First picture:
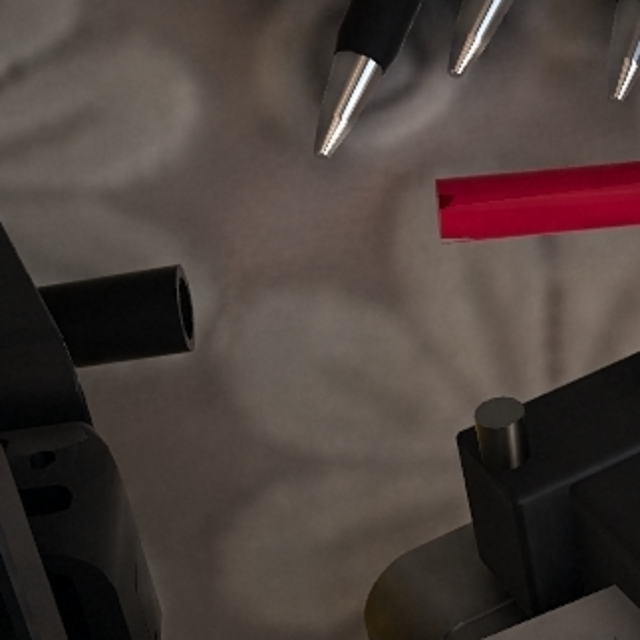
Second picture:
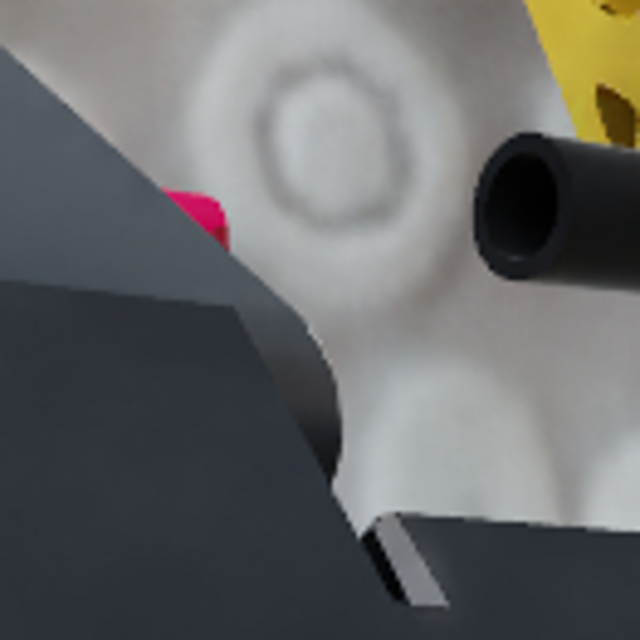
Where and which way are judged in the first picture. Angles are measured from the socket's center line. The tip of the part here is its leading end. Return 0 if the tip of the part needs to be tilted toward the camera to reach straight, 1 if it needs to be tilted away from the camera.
1

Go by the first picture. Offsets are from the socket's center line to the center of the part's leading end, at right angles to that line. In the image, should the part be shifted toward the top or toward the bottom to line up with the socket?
Toward the bottom

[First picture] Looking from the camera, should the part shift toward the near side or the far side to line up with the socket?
Near side

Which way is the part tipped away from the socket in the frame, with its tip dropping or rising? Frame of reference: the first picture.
rising
